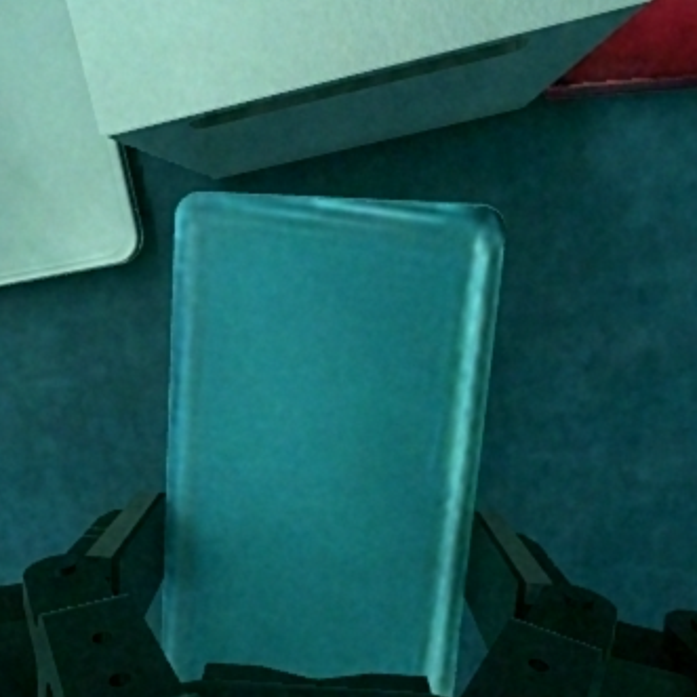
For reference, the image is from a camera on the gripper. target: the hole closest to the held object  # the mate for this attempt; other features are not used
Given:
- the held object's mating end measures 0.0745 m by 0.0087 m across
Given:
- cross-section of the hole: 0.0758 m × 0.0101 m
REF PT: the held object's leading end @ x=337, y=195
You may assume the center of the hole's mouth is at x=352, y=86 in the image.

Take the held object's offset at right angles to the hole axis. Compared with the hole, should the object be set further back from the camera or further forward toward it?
Further back

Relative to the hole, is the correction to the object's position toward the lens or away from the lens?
Away from the lens

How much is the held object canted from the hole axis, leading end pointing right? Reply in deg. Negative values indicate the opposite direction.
+13

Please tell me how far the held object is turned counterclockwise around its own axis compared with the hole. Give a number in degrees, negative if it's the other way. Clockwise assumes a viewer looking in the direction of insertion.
-5

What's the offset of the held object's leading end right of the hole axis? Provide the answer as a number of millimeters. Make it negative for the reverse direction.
-7.8
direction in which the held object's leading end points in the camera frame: [0.03, -0.99, -0.17]
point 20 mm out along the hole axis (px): x=369, y=177

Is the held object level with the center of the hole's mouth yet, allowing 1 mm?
no
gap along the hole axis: 22.7 mm
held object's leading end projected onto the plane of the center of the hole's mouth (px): x=316, y=89
